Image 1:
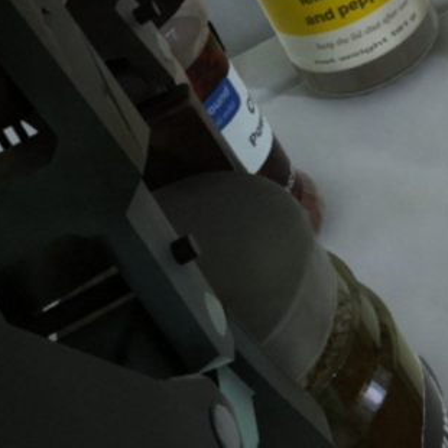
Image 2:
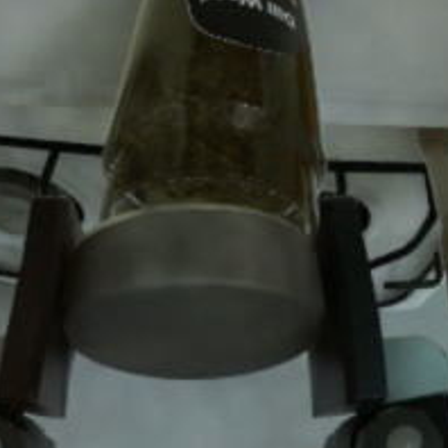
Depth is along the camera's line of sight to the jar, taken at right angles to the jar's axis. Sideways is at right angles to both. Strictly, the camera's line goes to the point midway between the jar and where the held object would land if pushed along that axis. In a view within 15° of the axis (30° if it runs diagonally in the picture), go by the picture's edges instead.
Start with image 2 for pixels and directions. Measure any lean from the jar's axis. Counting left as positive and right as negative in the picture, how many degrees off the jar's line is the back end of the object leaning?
-6°

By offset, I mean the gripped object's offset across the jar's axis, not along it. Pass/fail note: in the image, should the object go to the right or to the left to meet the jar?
To the right

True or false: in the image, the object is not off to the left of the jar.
False

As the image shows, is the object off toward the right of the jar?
No

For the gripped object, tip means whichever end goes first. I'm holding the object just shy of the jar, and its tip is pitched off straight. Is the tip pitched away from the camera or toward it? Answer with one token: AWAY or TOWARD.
AWAY

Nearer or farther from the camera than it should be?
farther

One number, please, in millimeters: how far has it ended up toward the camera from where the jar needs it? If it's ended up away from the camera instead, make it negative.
-5.4 mm
